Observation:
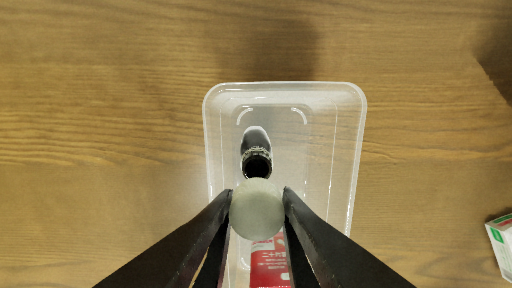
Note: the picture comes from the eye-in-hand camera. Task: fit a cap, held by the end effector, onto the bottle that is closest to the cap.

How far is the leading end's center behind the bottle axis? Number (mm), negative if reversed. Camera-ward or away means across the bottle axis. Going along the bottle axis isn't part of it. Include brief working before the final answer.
Leading end at [256, 200], bottle at [256, 169]
Gap along the axis ≈ 33.0 mm
Pushed straight on, it lands at [256, 177]
Its miss has a component of 7.6 px away from the viewer
Scale that way ≈ 1.16 px/mm
Offset = 7.6 / 1.16 = 6.6 mm
Final answer: 6.6
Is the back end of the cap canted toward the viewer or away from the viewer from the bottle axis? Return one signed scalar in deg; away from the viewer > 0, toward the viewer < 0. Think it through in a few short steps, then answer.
If it were straight, the cap would be seen about 33° from end-on
It's seen about 31° from end-on
Its back end leans 33 - 31 = 2° toward the viewer, so its leading end points away from the viewer
Final answer: -2
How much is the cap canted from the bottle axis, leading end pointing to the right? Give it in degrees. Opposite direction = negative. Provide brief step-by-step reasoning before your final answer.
Leading end at [256, 200]
10 mm back along its center line: [256, 210]
If it were straight, that would be at [257, 211]
The difference has a component of 0.3 px to the left
At about 1.86 px/mm, that's 0.3 / 1.86 = 0.2 mm
Its back end leans asin(0.2 / 10) = 1° that way, so its leading end points to the right
Final answer: 1
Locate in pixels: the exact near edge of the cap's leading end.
[256, 177]
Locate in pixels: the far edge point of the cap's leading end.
[257, 222]
